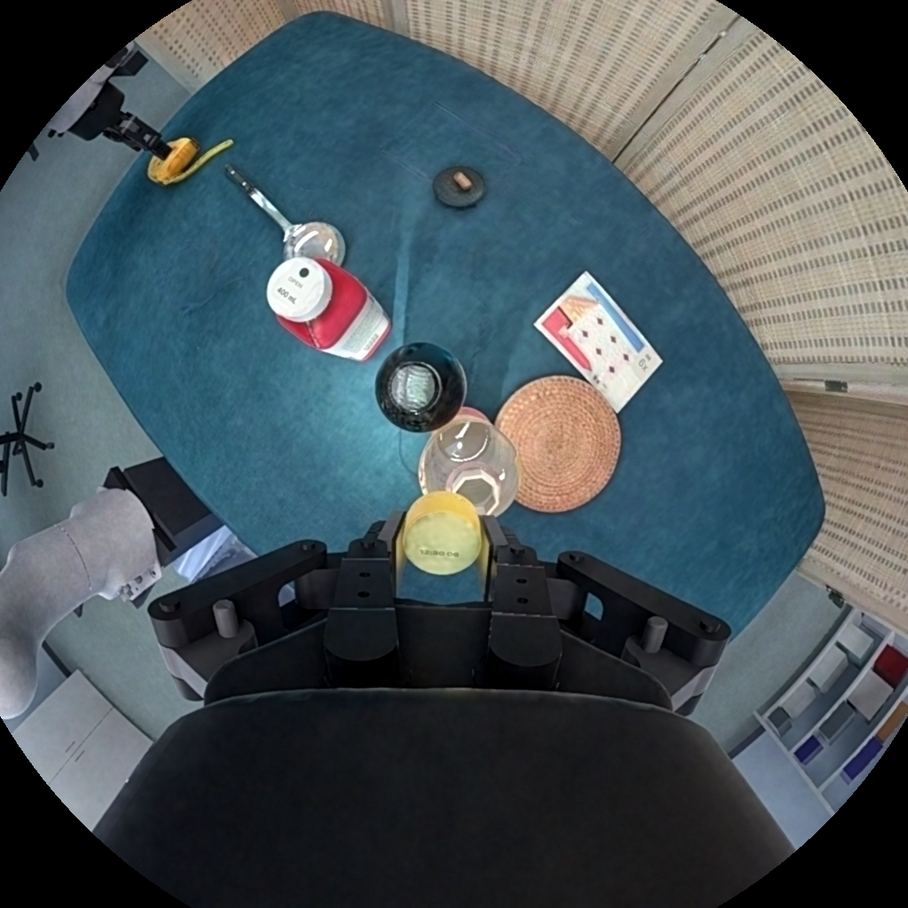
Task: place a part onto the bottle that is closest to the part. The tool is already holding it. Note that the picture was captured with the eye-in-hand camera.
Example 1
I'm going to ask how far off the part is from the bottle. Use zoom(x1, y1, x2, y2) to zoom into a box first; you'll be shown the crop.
zoom(350, 410, 520, 580)
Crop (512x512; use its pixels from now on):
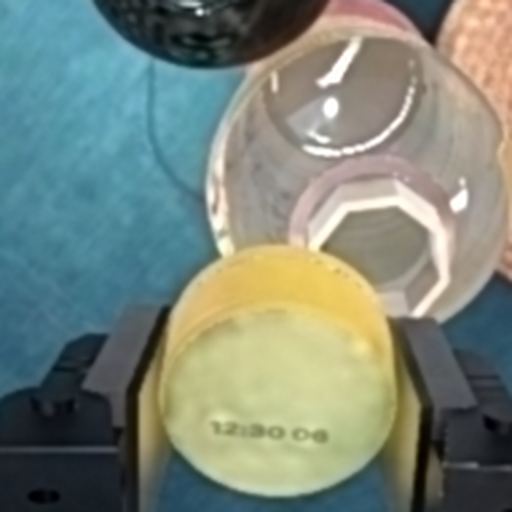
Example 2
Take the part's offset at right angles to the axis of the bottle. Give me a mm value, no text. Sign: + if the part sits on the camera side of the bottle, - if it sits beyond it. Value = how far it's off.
2.3
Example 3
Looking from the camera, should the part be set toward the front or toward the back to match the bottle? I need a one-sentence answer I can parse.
It should be set toward the back.
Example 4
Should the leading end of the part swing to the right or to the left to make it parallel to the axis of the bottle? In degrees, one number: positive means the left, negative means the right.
1
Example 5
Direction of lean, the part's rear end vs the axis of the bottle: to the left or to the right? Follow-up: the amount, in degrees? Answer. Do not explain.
1° left
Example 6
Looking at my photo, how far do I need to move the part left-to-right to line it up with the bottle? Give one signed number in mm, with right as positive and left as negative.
+16.2 mm
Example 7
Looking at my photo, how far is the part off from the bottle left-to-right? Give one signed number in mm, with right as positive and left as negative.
-16.2 mm
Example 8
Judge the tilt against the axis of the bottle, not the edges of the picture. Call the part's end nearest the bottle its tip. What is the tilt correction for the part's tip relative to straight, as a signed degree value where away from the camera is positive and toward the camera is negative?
+10°
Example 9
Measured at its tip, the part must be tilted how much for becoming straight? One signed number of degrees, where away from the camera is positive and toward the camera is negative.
+10°
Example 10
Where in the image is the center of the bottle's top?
(379, 265)
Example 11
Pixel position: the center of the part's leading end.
(279, 339)
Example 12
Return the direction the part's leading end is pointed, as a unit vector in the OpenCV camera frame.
[-0.01, -0.36, 0.93]
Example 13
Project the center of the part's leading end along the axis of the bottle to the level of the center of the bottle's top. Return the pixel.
(283, 260)
